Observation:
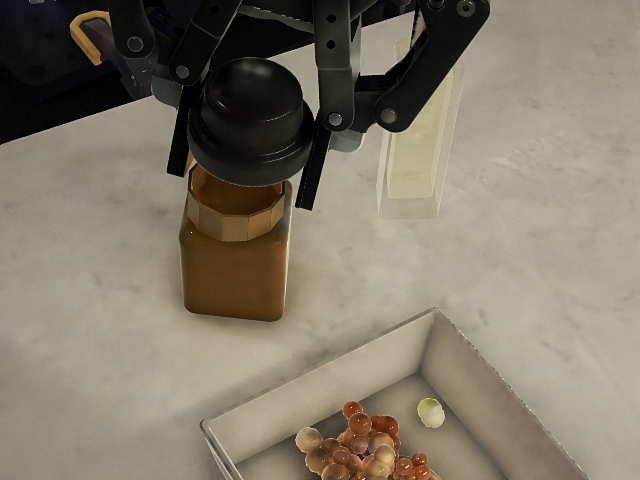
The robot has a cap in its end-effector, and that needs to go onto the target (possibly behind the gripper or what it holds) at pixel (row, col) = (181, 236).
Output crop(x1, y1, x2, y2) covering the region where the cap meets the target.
crop(100, 30, 360, 290)
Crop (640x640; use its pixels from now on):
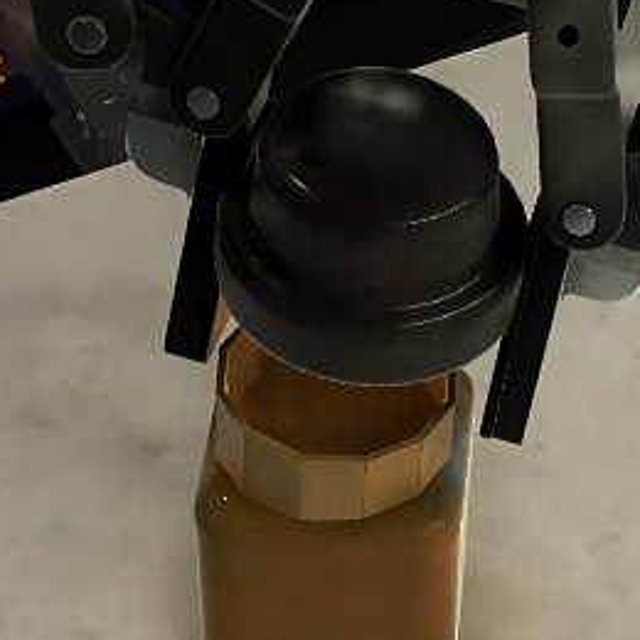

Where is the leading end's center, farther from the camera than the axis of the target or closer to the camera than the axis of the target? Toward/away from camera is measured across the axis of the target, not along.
Closer

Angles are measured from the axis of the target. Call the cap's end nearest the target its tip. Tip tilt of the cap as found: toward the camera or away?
As found, the tip is tilted 7° away from the camera.

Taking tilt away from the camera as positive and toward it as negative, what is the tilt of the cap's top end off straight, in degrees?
-7°
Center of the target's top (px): (337, 373)
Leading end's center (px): (369, 281)
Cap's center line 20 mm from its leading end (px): (374, 194)
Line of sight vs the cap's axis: 39°
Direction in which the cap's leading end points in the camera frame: [-0.09, 0.57, 0.82]
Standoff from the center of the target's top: 24 mm
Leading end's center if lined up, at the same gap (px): (341, 262)
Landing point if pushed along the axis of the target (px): (364, 392)
